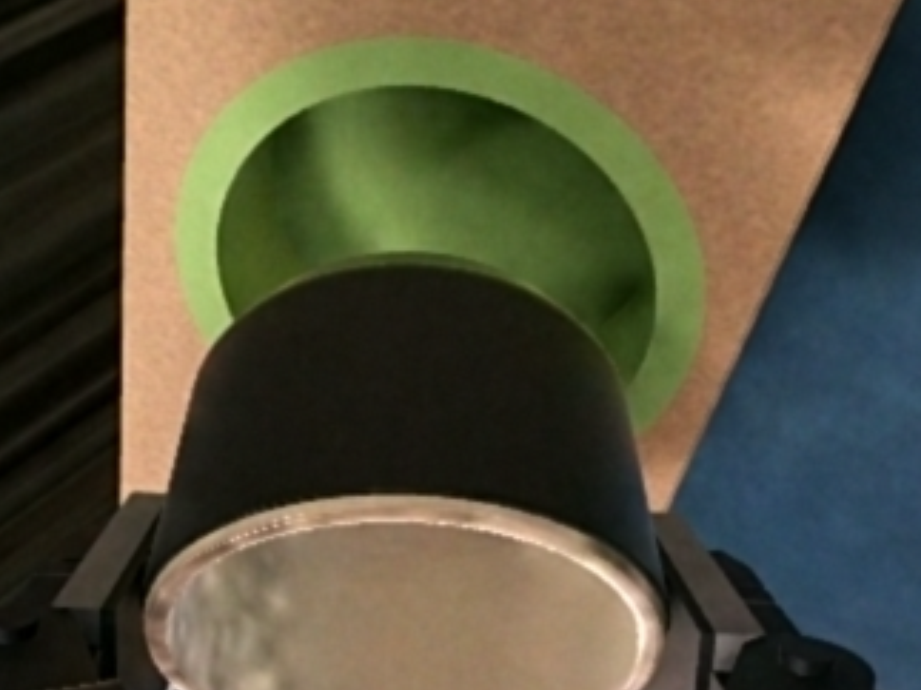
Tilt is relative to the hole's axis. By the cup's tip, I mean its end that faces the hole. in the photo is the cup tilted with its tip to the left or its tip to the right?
left

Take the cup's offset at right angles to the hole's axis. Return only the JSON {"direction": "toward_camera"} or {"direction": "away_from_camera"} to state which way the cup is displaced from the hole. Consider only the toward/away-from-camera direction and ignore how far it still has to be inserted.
{"direction": "away_from_camera"}

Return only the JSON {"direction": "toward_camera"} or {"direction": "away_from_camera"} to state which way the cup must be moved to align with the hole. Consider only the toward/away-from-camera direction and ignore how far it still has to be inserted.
{"direction": "toward_camera"}

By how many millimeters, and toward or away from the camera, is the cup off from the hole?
8.8 mm away from the camera.

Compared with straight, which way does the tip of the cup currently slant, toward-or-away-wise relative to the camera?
Toward the camera

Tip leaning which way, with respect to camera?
Toward the camera.

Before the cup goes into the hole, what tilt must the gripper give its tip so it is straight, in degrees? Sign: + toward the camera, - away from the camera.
-6.5°
